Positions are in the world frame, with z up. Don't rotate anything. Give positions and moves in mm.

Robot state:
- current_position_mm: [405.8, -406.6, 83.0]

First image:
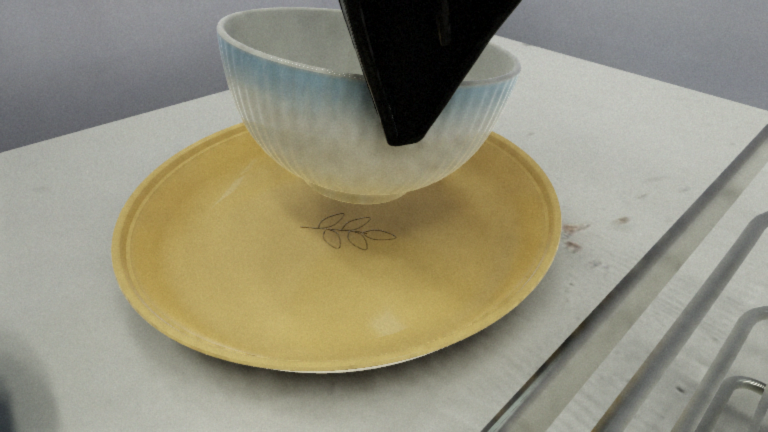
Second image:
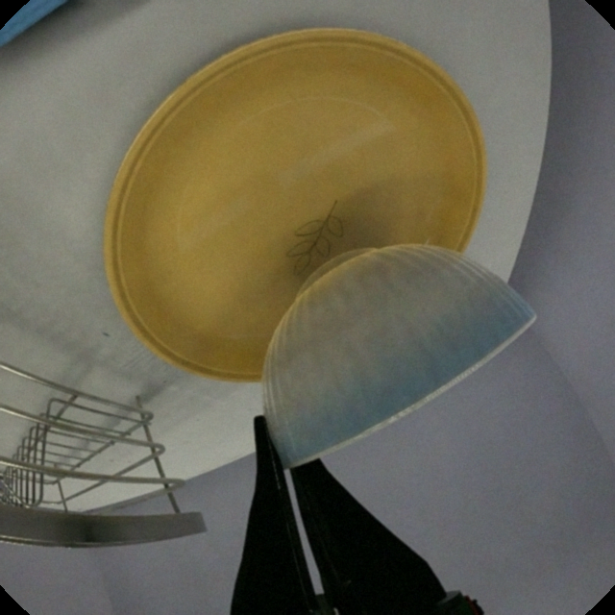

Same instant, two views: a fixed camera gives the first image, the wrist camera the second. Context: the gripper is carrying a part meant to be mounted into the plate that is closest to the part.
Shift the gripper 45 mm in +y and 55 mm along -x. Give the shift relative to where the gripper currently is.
[-55.0, 45.0, 0.0]
